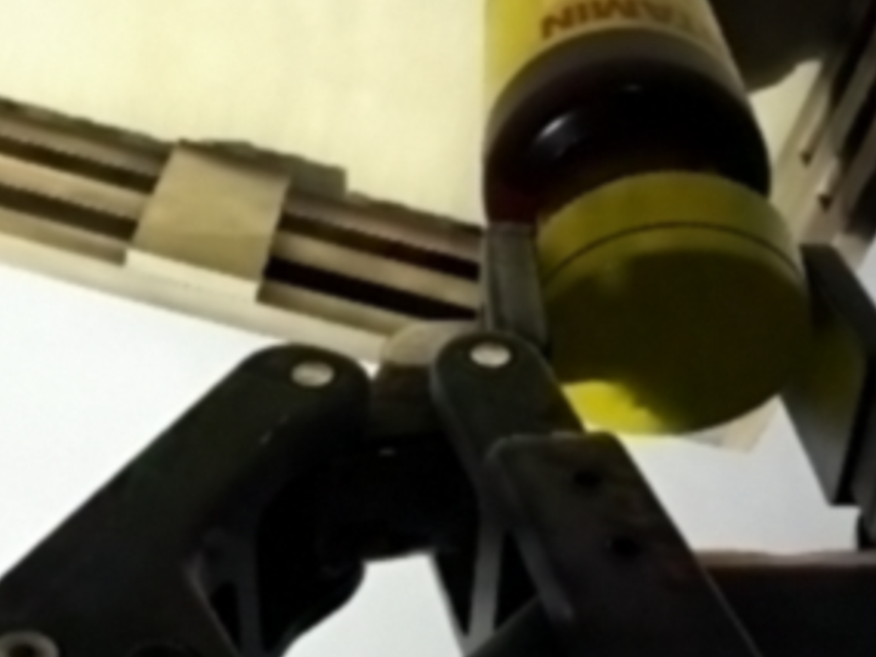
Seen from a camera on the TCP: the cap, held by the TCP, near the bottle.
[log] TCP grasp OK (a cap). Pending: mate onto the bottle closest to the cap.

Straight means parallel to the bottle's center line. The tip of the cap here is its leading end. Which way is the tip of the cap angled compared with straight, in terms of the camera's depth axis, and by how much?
Toward the camera, 10°
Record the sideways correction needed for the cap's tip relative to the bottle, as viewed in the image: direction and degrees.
Left, 3°
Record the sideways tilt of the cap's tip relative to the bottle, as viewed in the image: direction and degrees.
Right, 3°
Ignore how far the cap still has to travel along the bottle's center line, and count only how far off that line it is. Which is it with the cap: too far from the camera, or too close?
Too close to the camera, 7.9 mm.
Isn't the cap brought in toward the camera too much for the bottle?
Yes
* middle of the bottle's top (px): (640, 260)
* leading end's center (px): (661, 276)
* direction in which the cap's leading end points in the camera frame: [0.03, -0.69, 0.73]
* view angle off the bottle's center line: 34 degrees
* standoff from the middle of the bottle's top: 16.5 mm
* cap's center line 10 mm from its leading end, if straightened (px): (670, 318)
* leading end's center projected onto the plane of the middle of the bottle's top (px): (649, 216)
